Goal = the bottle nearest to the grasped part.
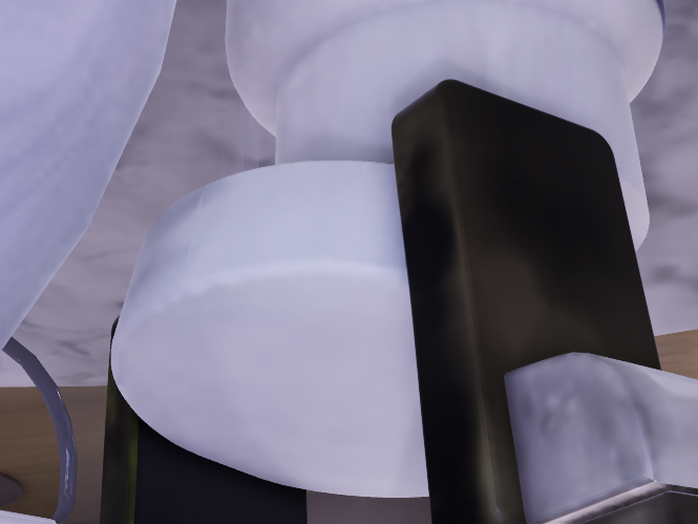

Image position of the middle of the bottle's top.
(462, 245)
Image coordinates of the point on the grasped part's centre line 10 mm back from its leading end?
(356, 388)
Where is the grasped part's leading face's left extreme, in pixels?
(143, 287)
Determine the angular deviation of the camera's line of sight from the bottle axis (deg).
64 degrees
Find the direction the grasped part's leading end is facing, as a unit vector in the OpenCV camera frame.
[0.06, -0.72, 0.69]
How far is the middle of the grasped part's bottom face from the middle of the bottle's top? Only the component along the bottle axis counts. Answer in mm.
7 mm
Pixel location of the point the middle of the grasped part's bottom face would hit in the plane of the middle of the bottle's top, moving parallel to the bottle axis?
(365, 238)
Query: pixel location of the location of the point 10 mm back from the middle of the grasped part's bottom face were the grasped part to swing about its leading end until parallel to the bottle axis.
(372, 393)
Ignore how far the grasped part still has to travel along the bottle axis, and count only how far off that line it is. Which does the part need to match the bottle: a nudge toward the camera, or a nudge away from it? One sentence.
It needs a nudge away from the camera.
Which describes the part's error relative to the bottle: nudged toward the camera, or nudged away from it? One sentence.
It's nudged toward the camera.
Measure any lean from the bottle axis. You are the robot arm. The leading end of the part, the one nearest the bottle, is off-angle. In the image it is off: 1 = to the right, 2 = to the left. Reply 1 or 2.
1
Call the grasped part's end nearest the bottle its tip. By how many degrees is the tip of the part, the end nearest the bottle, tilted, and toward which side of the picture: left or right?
8° to the right
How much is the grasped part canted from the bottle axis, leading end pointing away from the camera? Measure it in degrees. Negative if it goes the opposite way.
7
